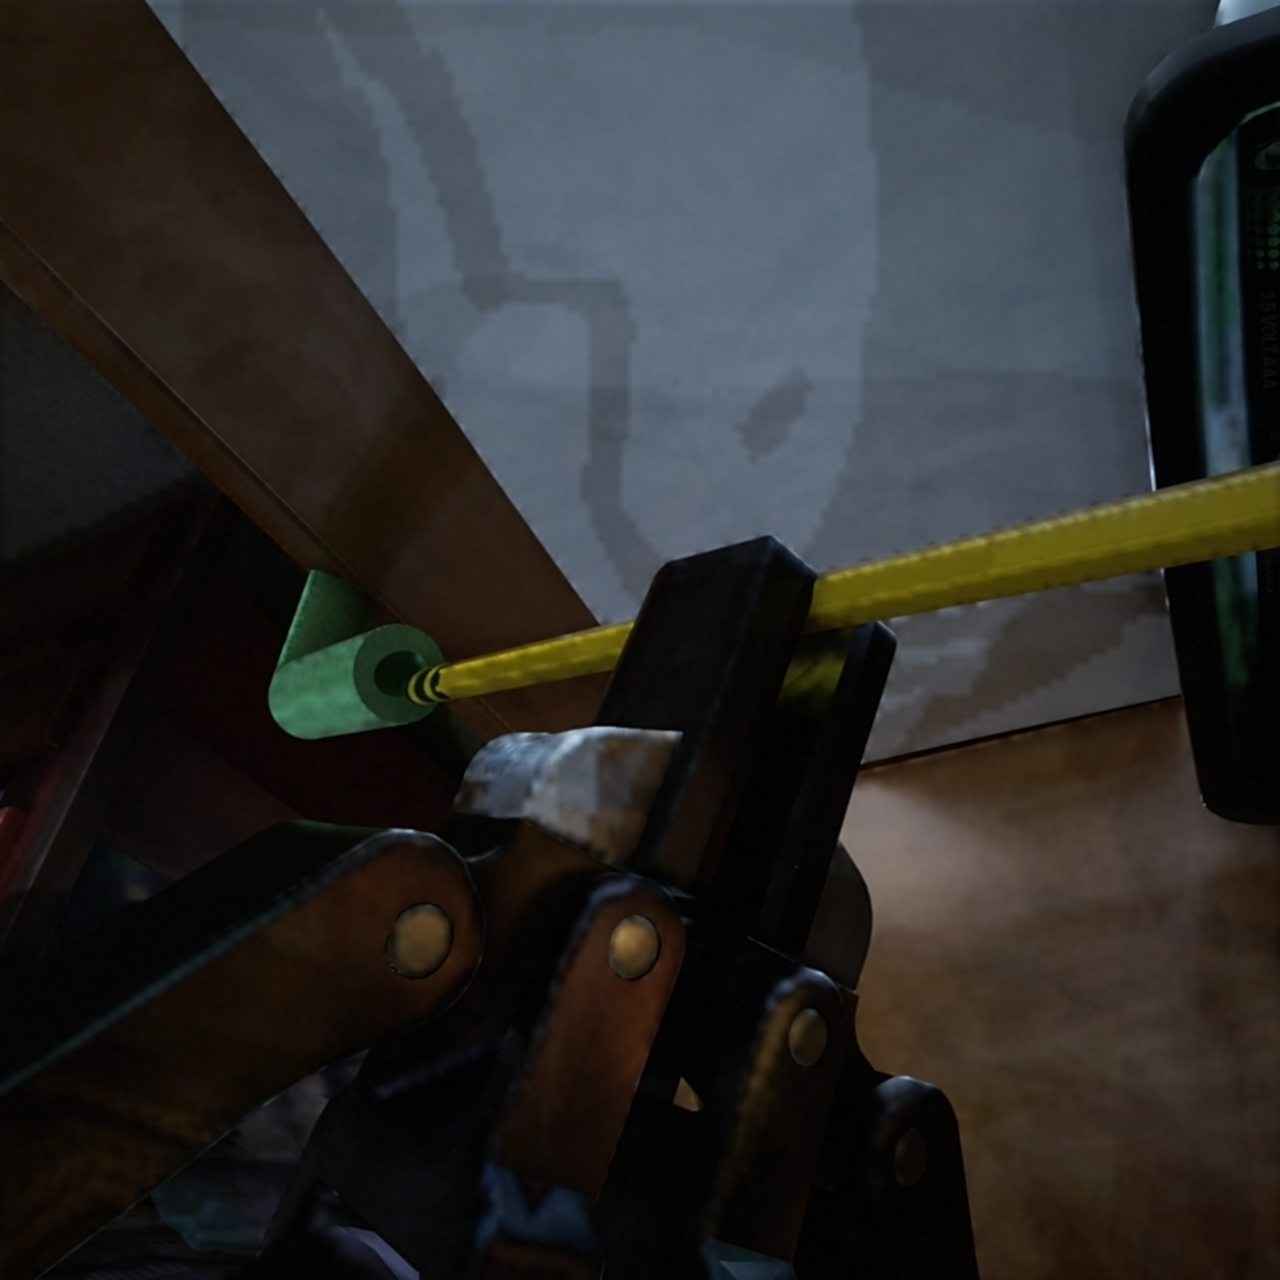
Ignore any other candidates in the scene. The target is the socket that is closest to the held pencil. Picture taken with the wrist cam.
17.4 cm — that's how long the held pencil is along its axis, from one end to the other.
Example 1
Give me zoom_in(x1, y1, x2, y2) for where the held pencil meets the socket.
zoom_in(330, 560, 520, 750)
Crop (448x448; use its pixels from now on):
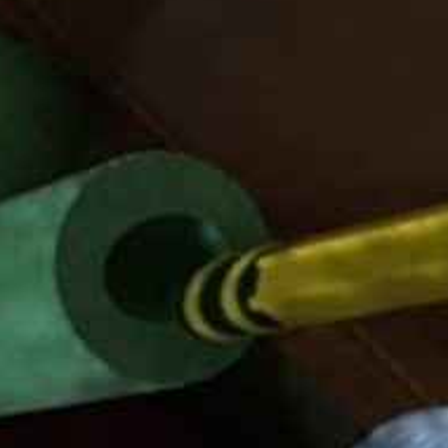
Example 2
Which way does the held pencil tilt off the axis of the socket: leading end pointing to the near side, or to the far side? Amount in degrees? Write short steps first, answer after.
Leading end at (218, 303)
20 mm back along its center line: (339, 277)
If it were straight, that would be at (333, 277)
The difference has a component of 6.2 px to the far side
At about 12.81 px/mm, that's 6.2 / 12.81 = 0.5 mm
Its tail end leans asin(0.5 / 20) = 1° that way, so its leading end points to the near side
So: near side, 1°
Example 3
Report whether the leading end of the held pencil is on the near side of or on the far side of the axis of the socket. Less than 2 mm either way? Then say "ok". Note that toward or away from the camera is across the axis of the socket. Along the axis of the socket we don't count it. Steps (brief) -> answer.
Leading end at (218, 303), socket at (167, 267)
Gap along the axis ≈ 7.6 mm
Pushed straight in, it lands at (179, 312)
Its miss has a component of 1.1 px to the far side
Scale that way ≈ 11.85 px/mm
Offset = 1.1 / 11.85 = 0.1 mm
So: ok
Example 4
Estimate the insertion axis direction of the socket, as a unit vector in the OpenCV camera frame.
[-0.57, 0.13, 0.81]
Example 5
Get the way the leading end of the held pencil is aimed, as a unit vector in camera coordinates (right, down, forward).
[-0.59, 0.13, 0.79]
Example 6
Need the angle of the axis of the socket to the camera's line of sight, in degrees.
23°
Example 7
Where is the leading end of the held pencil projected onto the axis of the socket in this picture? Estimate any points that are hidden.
(205, 257)
